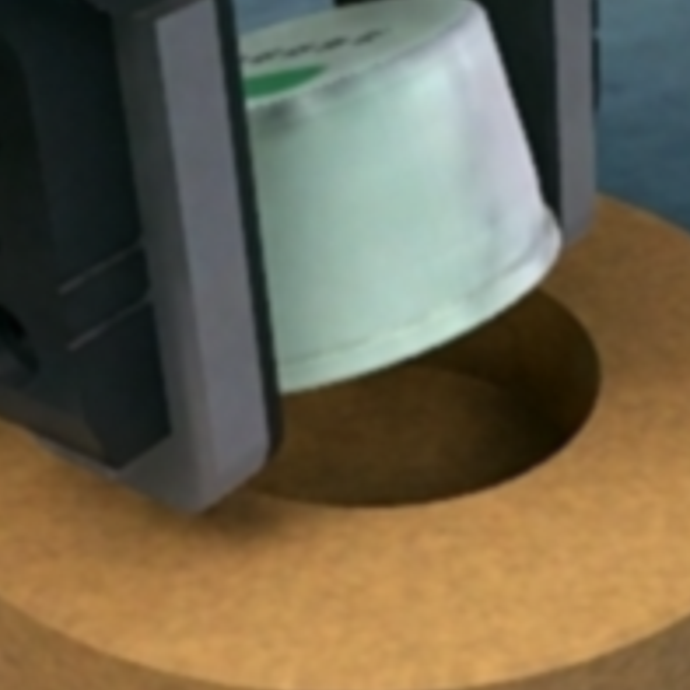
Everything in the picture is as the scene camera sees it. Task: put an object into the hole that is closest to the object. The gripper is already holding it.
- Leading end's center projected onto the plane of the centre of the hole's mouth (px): [353, 375]
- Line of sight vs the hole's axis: 56 degrees
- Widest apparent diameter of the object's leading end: 437 px
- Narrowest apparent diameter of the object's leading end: 136 px

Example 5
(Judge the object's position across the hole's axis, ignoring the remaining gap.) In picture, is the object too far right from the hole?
No
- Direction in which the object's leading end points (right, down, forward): [0.27, 0.94, 0.22]
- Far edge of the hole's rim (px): [372, 248]

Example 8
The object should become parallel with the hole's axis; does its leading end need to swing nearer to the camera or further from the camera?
Further
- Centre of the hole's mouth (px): [373, 364]
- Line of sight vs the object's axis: 72 degrees
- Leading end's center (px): [353, 300]
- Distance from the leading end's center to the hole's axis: 2.2 mm
